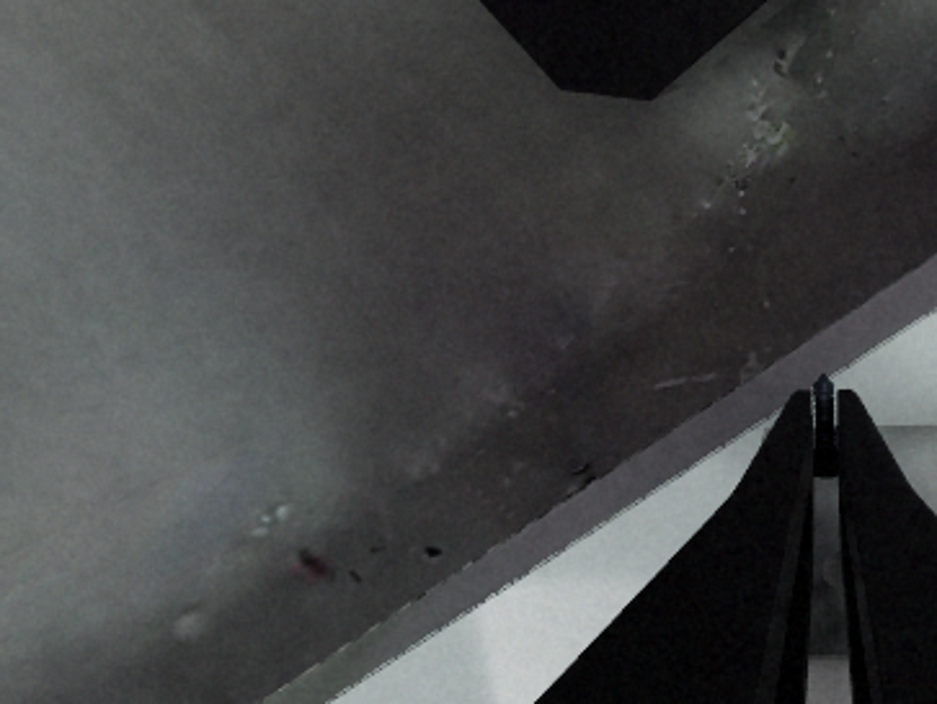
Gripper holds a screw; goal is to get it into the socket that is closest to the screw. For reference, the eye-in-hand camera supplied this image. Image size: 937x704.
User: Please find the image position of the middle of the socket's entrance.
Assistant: (844, 569)
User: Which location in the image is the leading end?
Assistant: (825, 463)
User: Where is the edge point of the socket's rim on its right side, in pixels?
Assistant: (867, 569)
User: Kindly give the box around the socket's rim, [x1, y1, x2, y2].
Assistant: [821, 551, 867, 589]
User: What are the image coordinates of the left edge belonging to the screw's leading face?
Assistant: (805, 463)
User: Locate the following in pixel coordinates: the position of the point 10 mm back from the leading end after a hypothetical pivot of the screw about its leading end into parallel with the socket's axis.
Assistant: (824, 413)
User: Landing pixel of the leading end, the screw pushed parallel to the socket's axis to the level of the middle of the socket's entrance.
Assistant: (828, 553)
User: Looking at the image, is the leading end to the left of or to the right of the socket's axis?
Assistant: Left
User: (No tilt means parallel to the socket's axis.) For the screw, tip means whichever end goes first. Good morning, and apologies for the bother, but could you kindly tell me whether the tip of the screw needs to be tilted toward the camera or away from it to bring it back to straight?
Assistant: Toward
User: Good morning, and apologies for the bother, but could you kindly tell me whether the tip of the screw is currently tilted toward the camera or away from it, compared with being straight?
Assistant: Away
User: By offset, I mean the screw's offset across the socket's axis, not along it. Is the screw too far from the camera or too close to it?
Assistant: Too far from the camera, by 3.6 mm.
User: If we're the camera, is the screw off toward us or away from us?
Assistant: away from us
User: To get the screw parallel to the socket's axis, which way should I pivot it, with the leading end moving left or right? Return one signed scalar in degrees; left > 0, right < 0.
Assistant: 0
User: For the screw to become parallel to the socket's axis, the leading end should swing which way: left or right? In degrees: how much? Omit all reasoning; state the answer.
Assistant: 0°
